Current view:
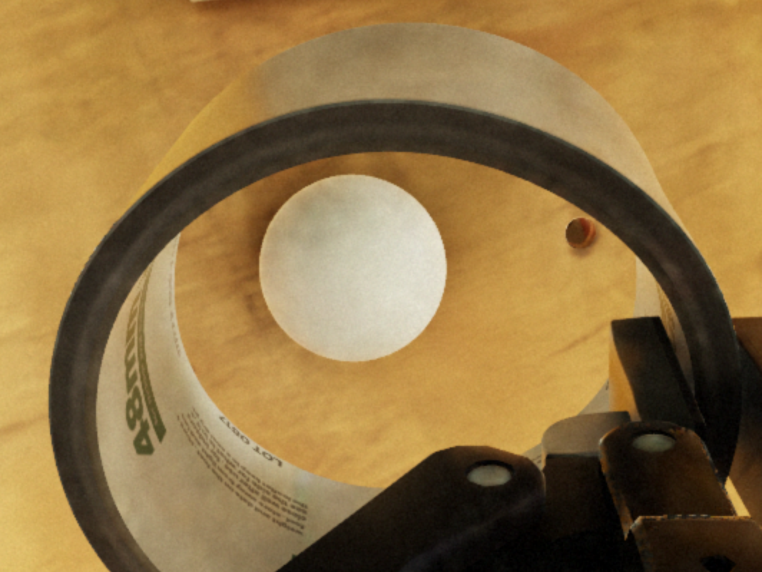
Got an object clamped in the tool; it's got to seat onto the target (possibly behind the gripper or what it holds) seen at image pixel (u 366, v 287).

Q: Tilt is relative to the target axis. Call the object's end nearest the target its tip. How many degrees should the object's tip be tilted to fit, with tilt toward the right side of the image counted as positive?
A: -12°
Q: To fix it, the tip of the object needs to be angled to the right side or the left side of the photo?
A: It needs to be angled to the left side.
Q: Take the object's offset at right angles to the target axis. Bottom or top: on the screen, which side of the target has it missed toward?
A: top
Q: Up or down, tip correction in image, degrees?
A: Down 11°
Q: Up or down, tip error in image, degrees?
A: Up 11°
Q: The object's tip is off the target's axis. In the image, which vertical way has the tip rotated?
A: Up
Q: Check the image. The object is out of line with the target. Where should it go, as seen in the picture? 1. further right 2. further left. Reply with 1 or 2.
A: 2
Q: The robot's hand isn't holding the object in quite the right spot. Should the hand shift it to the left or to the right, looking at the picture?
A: It should shift it to the left.
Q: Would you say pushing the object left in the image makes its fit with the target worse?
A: No
